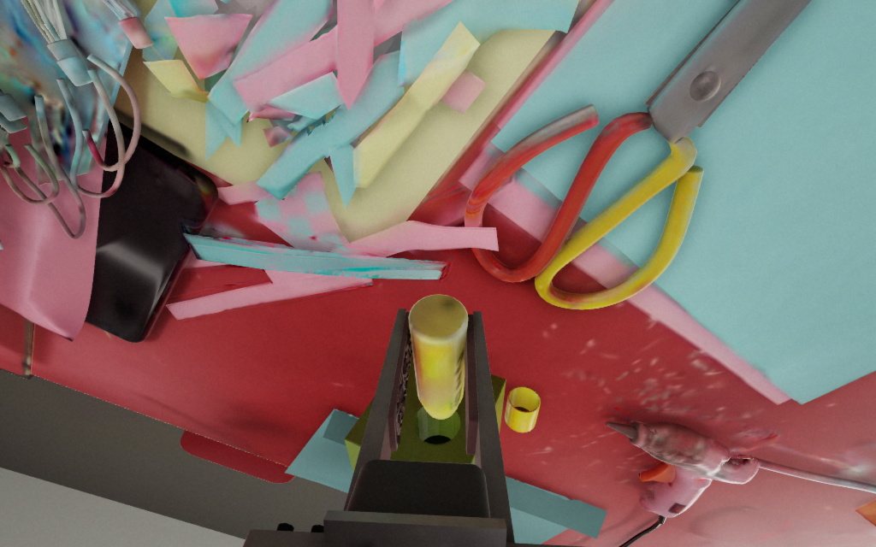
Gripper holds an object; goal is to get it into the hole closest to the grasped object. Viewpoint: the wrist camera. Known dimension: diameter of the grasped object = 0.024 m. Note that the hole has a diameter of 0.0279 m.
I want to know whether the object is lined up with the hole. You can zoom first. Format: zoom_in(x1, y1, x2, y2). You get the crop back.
zoom_in(280, 230, 520, 470)
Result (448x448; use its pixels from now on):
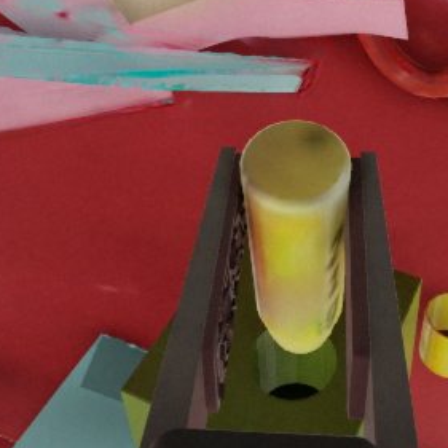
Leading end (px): x=300, y=325
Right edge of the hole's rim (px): x=336, y=357
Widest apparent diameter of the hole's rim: 88 px
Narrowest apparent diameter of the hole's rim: 78 px
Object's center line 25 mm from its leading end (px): x=299, y=285
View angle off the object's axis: 24°
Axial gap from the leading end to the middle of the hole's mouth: 23.7 mm
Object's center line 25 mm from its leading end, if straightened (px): x=299, y=269
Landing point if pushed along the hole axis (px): x=301, y=371
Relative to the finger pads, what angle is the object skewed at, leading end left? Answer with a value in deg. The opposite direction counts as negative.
-1
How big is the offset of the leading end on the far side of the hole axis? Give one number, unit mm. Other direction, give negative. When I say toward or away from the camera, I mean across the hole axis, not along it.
-4.5
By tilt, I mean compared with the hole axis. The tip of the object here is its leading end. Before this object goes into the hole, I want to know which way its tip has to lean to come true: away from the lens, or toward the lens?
Toward the lens
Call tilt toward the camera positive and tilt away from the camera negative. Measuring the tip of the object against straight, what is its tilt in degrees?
-11°
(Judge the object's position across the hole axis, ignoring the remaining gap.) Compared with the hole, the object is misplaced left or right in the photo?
Right
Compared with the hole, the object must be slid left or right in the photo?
Left
